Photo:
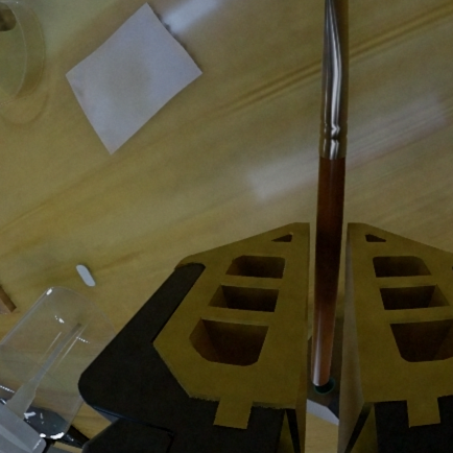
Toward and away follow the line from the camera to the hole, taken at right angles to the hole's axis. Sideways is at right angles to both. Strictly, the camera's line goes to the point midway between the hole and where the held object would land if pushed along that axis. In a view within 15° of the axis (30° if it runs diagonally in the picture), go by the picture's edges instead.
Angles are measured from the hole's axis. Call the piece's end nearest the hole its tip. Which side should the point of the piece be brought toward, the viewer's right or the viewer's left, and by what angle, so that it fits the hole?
The viewer's right, 17°
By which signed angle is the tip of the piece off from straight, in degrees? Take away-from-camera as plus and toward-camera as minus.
+20°
